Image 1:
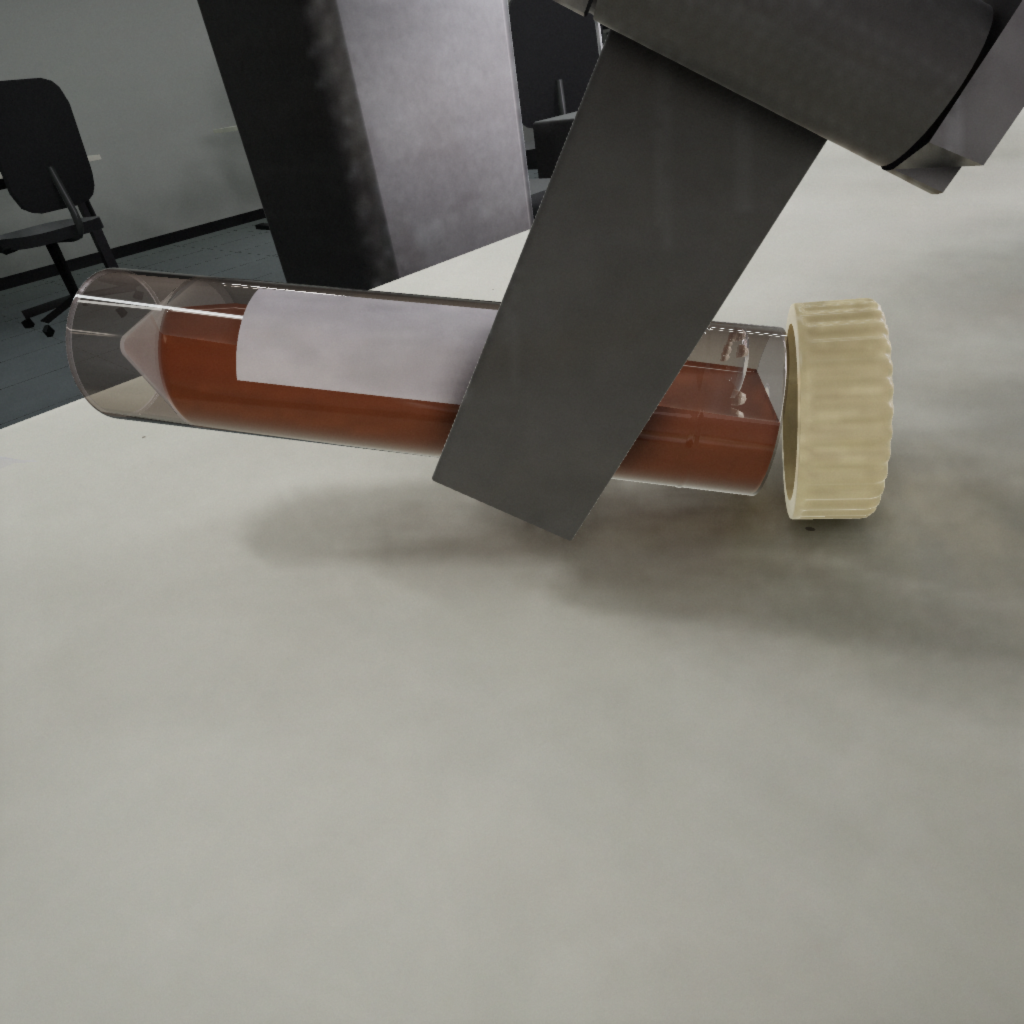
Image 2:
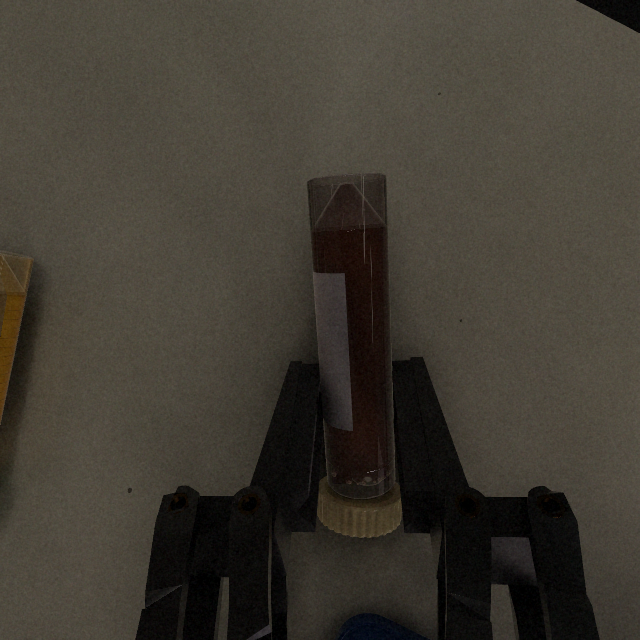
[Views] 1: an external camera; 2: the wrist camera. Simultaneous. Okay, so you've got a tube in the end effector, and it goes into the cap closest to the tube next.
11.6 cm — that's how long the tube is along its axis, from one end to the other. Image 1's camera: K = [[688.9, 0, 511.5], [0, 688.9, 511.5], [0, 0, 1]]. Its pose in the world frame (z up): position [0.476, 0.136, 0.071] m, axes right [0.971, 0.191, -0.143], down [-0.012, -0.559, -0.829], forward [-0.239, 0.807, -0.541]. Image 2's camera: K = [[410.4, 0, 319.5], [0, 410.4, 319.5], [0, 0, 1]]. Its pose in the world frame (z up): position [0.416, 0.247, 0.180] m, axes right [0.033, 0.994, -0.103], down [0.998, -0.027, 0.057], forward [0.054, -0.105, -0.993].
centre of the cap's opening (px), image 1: x=790, y=413
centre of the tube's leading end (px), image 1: x=764, y=413
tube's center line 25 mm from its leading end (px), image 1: x=612, y=396
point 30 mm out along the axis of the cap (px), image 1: x=605, y=420
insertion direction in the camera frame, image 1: [0.95, 0.00, -0.30]
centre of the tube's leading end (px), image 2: x=361, y=478
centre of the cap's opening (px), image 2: x=359, y=487
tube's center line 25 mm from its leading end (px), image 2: x=358, y=421
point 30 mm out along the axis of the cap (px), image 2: x=361, y=414
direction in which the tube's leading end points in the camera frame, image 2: [0.07, 0.97, 0.23]
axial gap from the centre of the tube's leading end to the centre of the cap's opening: 3.8 mm
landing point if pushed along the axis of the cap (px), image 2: x=360, y=487
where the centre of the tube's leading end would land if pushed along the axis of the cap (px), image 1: x=789, y=412

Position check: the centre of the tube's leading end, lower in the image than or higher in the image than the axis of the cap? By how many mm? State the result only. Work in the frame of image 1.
0.2 mm higher

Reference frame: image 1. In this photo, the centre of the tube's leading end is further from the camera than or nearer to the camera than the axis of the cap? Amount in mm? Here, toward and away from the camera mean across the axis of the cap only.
0.4 mm further

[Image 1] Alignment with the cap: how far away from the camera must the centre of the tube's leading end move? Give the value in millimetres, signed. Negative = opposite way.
-0.4

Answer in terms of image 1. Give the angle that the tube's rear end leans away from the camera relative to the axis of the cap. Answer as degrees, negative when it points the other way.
-9

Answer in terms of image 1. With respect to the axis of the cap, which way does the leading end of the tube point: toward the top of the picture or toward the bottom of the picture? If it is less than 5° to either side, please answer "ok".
down

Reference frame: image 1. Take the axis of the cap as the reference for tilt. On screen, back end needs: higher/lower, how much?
Lower, 9°

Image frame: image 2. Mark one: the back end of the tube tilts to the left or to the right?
left

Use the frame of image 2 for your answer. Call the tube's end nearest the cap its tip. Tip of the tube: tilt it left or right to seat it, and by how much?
Left by 4°
